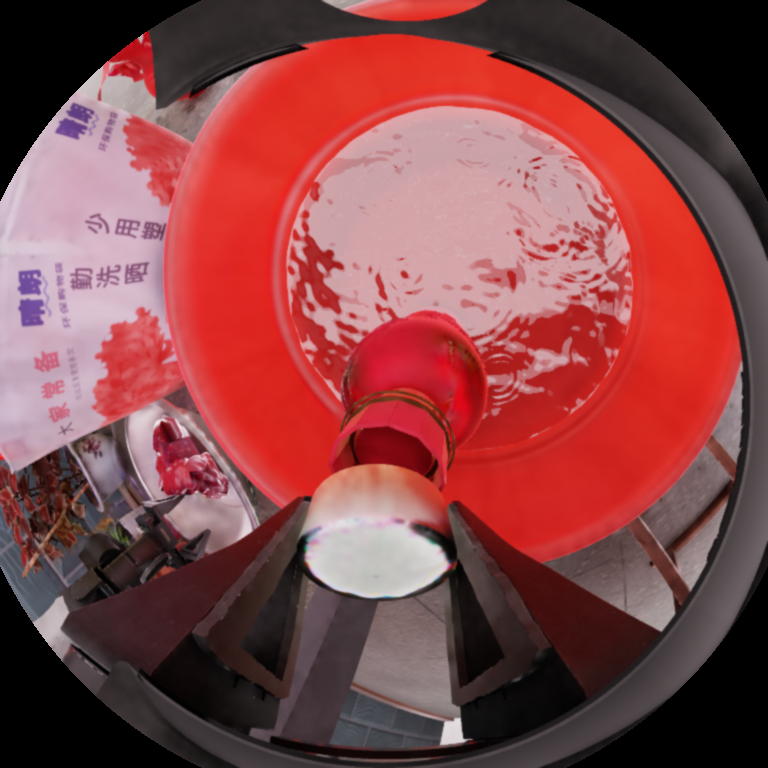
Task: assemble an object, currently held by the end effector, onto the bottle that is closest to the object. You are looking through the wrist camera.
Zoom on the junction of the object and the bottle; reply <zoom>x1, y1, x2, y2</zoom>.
<zoom>230, 330, 490, 590</zoom>
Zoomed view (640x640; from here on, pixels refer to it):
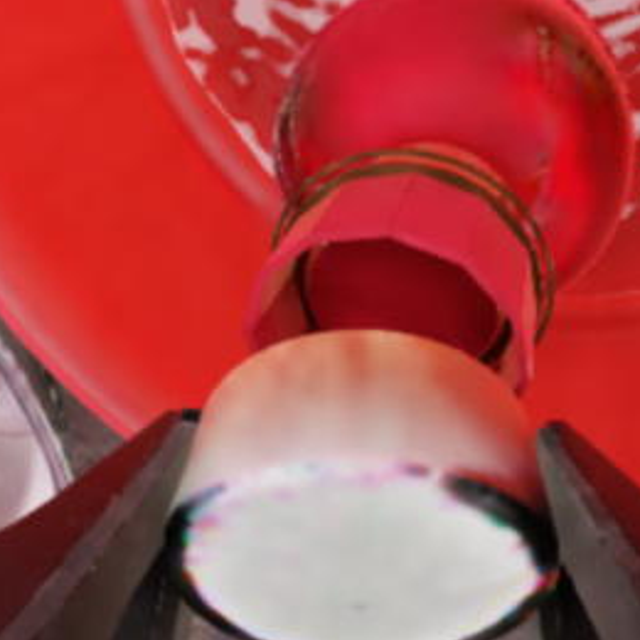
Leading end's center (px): [364, 454]
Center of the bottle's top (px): [381, 359]
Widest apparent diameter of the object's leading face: 330 px
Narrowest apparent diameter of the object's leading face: 220 px
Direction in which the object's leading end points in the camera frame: [0.02, -0.37, 0.93]
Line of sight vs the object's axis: 47.4 deg
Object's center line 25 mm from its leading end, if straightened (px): [311, 597]
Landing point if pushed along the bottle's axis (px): [375, 424]
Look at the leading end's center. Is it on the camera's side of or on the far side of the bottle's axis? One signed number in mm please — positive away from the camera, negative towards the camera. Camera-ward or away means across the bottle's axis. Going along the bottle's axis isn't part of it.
12.1
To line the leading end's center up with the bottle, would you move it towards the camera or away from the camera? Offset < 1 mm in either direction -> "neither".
Towards
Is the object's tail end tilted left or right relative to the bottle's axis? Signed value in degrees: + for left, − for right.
-12.3
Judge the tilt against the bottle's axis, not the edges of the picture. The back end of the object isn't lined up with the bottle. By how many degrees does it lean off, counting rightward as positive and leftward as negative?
+12.3°
